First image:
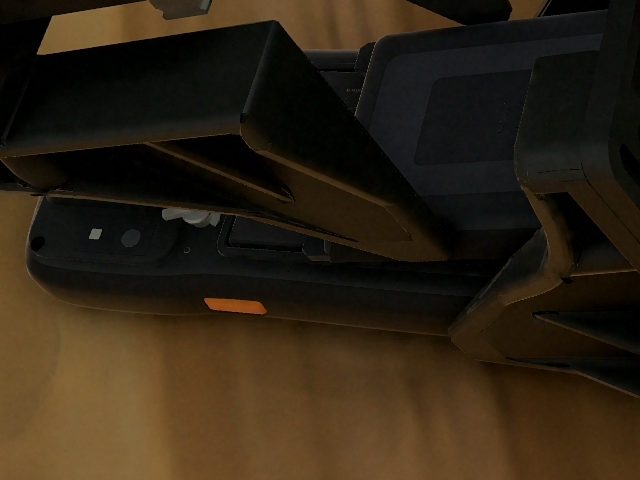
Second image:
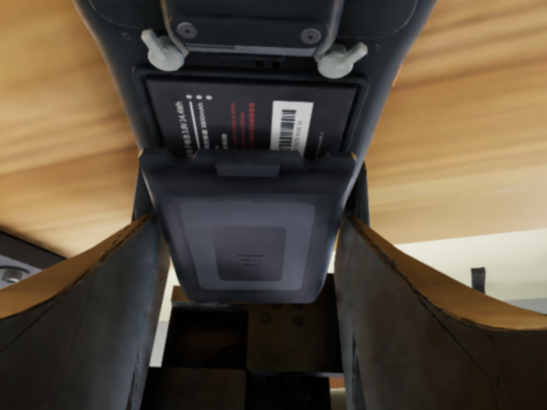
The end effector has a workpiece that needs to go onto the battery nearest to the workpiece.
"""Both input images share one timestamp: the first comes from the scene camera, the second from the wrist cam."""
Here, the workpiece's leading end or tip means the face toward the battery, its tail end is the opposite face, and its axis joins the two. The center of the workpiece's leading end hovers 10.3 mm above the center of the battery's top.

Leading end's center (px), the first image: x=519, y=138
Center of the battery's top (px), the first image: x=399, y=157
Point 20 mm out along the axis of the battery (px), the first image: x=376, y=106
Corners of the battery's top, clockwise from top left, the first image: x=283, y=64, x=578, y=74, x=535, y=265, x=224, y=238
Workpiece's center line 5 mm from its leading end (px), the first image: x=511, y=125
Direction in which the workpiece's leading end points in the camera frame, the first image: [0.44, 0.52, 0.73]
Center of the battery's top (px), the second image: x=252, y=166
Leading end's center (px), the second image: x=250, y=234
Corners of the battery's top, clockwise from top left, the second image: x=144, y=81, x=360, y=91, x=318, y=217, x=184, y=212
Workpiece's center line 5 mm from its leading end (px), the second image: x=250, y=246
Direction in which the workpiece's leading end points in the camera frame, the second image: [0.00, -0.82, 0.57]
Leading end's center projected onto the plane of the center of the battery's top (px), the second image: x=251, y=207
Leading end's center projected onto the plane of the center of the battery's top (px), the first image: x=528, y=165
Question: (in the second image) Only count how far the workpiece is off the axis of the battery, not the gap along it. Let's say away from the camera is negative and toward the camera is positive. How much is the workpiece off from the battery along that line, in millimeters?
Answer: -30 mm
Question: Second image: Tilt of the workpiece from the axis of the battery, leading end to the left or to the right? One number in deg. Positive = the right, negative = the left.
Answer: -0.4
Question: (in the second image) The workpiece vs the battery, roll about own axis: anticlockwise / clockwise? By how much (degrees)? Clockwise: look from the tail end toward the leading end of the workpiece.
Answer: Anticlockwise, 1.4 degrees
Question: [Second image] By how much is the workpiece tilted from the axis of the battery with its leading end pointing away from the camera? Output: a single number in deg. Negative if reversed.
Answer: 9.5
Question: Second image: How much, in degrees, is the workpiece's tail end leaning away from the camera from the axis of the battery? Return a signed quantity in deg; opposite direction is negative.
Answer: -9.5
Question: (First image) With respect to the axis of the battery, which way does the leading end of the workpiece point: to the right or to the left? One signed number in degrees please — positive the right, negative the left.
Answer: 7.9
